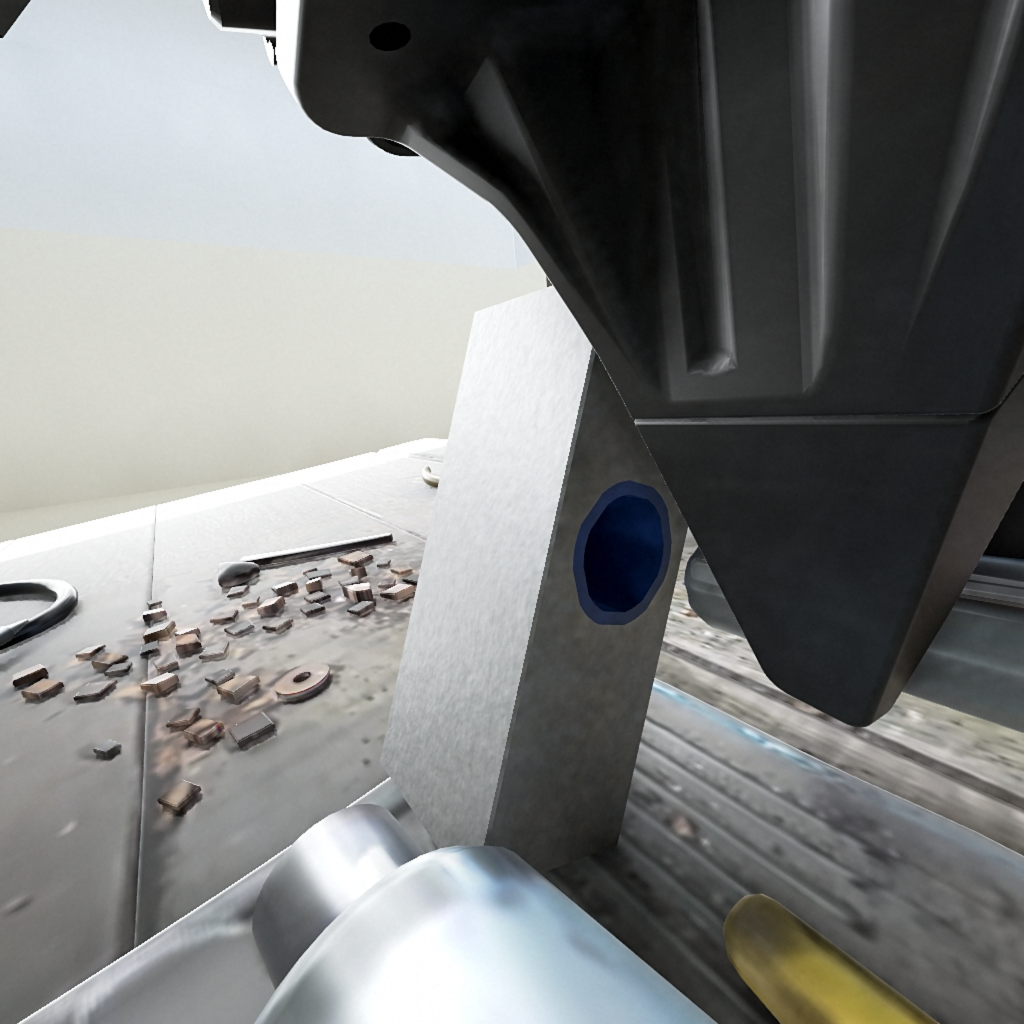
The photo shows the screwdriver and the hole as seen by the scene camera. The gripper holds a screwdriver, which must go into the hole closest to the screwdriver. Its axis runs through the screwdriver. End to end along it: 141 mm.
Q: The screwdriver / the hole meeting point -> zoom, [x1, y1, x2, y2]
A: [404, 220, 1024, 840]
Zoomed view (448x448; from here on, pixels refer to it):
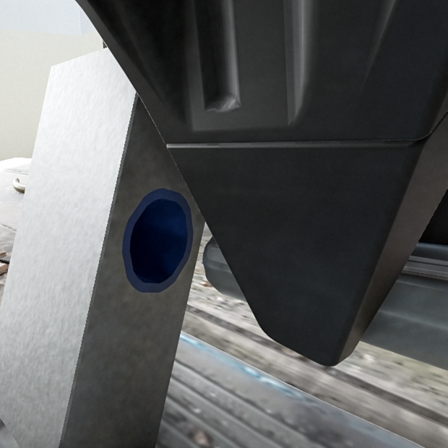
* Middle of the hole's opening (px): (160, 241)
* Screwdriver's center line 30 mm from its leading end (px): (390, 298)
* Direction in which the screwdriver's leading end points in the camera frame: [-0.41, -0.08, 0.91]
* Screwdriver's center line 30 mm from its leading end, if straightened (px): (407, 305)
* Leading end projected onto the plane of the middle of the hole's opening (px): (173, 242)
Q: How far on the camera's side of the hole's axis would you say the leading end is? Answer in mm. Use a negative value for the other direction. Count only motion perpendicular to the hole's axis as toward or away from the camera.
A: -4.5
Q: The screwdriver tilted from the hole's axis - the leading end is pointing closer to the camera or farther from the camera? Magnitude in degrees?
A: Farther, 12°
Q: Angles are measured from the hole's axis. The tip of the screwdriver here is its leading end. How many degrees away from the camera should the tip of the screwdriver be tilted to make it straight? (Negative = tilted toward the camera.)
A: -12°
